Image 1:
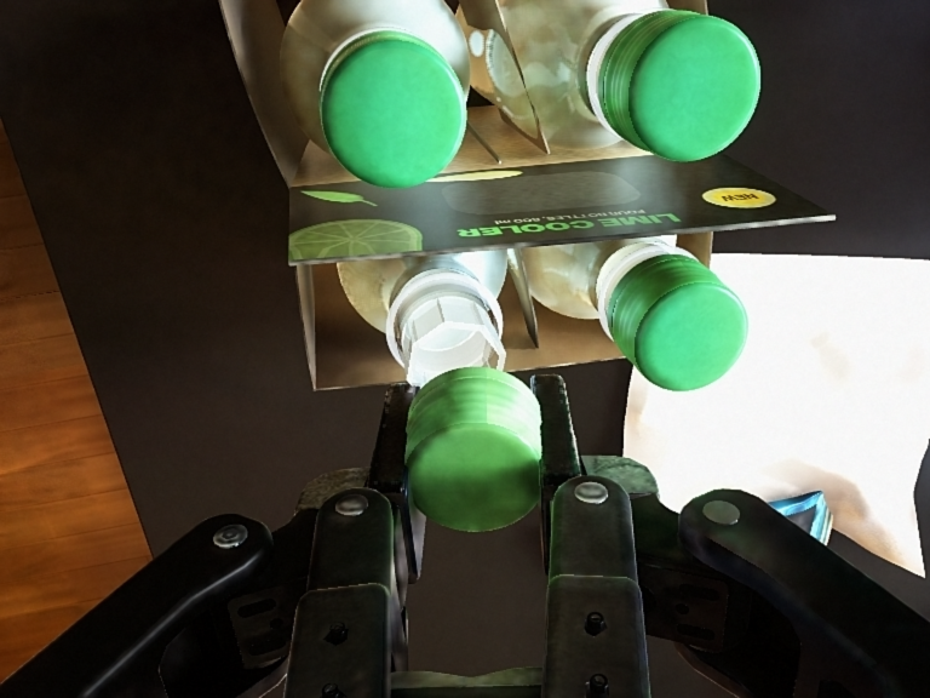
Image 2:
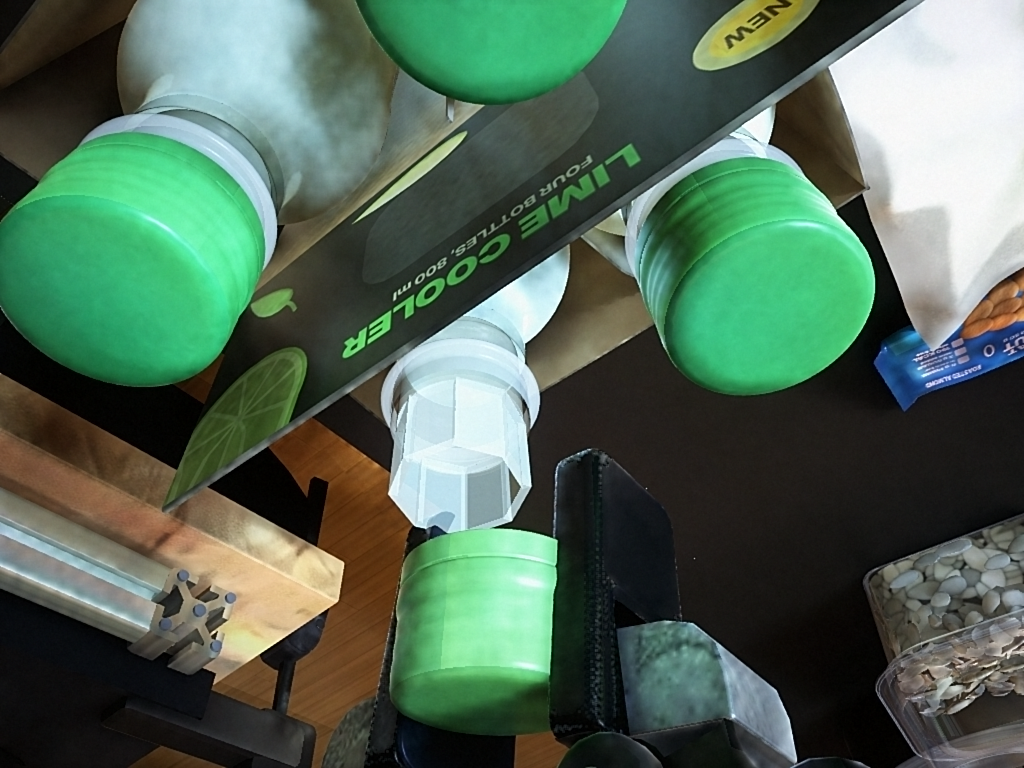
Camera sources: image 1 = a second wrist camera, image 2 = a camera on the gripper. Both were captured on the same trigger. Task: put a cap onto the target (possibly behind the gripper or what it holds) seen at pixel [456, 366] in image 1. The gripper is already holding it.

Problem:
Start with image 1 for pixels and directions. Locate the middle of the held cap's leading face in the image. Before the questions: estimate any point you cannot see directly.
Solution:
[475, 422]
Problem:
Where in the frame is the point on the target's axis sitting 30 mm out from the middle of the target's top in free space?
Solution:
[480, 444]
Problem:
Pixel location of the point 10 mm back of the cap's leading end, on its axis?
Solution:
[474, 455]
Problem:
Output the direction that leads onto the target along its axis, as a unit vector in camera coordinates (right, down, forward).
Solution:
[-0.15, -0.42, 0.90]
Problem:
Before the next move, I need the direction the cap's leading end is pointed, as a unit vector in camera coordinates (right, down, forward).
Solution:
[0.02, -0.52, 0.86]
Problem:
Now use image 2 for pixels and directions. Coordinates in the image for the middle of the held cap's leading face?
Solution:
[497, 575]
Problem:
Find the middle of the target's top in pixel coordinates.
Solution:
[459, 490]
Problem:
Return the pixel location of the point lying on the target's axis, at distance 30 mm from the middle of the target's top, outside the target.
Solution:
[457, 685]
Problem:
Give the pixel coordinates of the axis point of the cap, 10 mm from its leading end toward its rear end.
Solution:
[494, 648]
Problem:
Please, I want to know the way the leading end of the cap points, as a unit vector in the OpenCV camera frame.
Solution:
[0.02, -0.75, 0.66]
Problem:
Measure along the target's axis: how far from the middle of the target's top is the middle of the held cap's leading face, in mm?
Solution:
12 mm
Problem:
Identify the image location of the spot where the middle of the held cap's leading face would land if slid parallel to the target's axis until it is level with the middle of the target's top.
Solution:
[494, 507]
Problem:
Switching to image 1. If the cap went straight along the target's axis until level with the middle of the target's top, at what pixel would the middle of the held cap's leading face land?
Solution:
[465, 392]
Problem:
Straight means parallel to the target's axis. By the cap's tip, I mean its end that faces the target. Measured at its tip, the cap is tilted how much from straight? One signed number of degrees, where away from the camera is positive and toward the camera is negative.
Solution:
-4°
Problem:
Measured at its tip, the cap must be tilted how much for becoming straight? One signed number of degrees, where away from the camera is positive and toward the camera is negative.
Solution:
+4°
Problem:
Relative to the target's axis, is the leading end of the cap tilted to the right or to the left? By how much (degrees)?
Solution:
11° right
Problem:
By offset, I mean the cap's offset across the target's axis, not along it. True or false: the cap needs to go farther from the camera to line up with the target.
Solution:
False
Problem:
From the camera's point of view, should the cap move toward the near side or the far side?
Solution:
Toward the near side.
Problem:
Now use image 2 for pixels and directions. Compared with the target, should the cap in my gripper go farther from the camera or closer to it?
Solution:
It should go closer to the camera.
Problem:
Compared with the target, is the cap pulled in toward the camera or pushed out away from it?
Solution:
Pushed out
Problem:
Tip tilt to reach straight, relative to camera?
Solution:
10° away from the camera.
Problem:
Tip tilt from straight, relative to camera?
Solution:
10° toward the camera.
